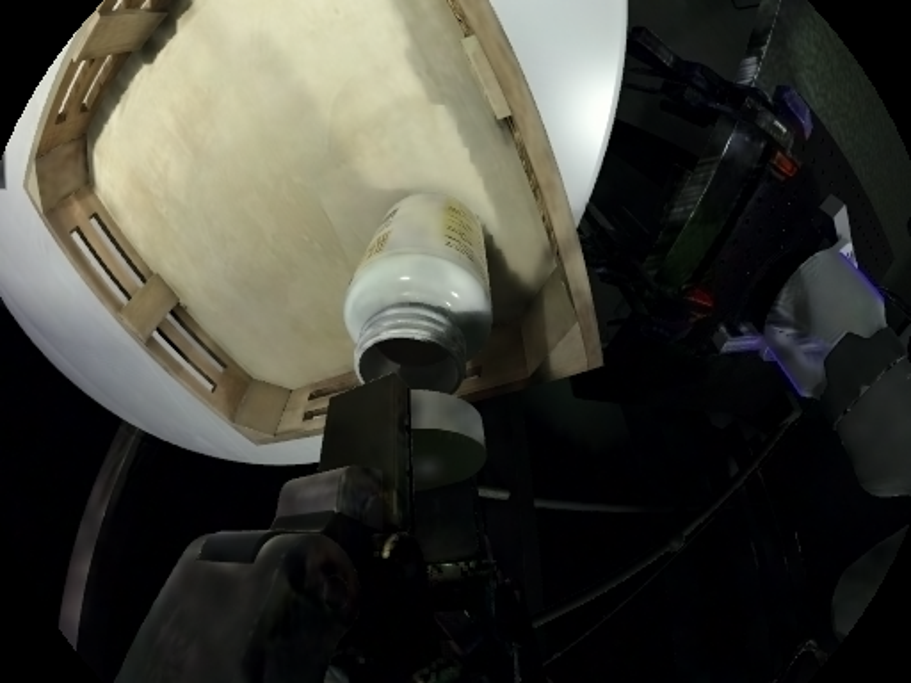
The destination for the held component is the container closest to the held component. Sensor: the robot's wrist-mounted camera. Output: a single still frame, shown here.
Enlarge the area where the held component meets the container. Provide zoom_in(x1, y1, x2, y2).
zoom_in(300, 240, 530, 470)
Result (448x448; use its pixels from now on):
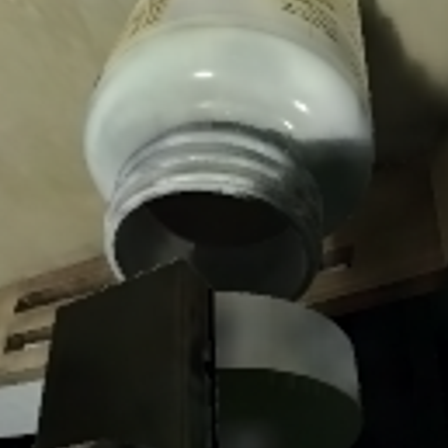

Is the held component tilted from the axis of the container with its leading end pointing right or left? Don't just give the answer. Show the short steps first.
Leading end at [222, 373]
10 mm back along its center line: [225, 432]
If it were straight, that would be at [216, 432]
The difference has a component of 8.9 px right
At about 7.02 px/mm, that's 8.9 / 7.02 = 1.3 mm
Its tail end leans asin(1.3 / 10) = 7° that way, so its leading end points left
Answer: left

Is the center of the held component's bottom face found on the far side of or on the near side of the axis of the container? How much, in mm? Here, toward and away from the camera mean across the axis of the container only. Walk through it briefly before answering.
Leading end at [222, 373], container at [209, 261]
Gap along the axis ≈ 17.6 mm
Pushed straight on, it lands at [232, 283]
Its miss has a component of 18.3 px to the far side
Scale that way ≈ 3.84 px/mm
Offset = 18.3 / 3.84 = 4.8 mm
Answer: far side, 4.8 mm

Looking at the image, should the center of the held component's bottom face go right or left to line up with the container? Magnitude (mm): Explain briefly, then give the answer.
Leading end at [222, 373], container at [209, 261]
Gap along the axis ≈ 17.6 mm
Pushed straight on, it lands at [232, 283]
Its miss has a component of 26.1 px right
Scale that way ≈ 6.07 px/mm
Offset = 26.1 / 6.07 = 4.3 mm
Answer: left, 4.3 mm
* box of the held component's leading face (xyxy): [90, 291, 353, 431]
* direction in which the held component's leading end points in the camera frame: [-0.11, -0.68, 0.72]
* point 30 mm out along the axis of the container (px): [185, 429]
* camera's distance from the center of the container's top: 10.7 cm
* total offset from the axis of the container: 6.4 mm
